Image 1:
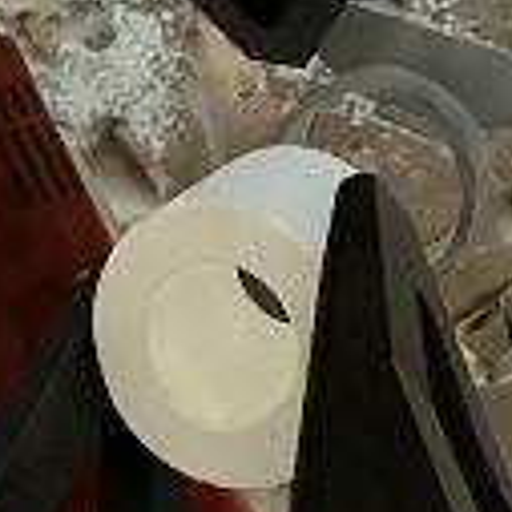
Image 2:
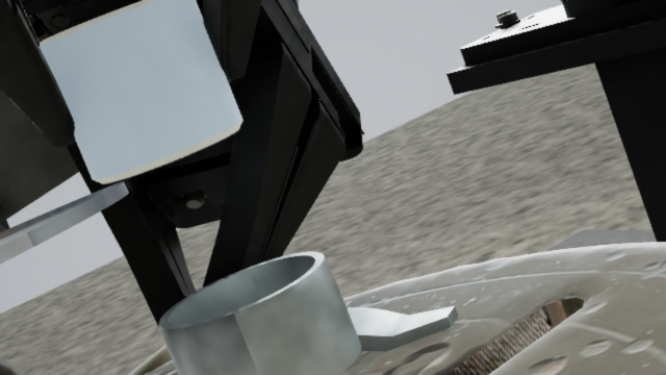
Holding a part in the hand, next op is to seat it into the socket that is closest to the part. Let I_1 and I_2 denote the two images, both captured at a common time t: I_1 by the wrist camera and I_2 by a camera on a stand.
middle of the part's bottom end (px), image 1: (297, 258)
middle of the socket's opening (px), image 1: (365, 189)
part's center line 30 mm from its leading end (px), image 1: (224, 338)
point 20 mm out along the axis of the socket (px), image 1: (336, 220)
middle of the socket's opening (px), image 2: (241, 288)
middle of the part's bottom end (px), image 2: (170, 155)
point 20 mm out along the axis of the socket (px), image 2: (207, 205)
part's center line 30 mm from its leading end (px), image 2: (117, 24)
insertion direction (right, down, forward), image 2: [0.36, 0.92, 0.16]
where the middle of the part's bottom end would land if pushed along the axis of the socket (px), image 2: (228, 295)
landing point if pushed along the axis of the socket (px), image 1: (350, 200)

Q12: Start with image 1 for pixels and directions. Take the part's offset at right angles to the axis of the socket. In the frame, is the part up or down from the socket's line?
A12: It's down from the line in the frame.

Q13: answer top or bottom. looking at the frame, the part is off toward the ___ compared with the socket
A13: bottom

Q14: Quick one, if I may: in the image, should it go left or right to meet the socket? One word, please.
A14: right

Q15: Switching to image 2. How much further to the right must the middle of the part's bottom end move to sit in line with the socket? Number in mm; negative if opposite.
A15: +3.2

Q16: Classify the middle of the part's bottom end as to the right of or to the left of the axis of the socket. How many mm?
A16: left, 3.2 mm
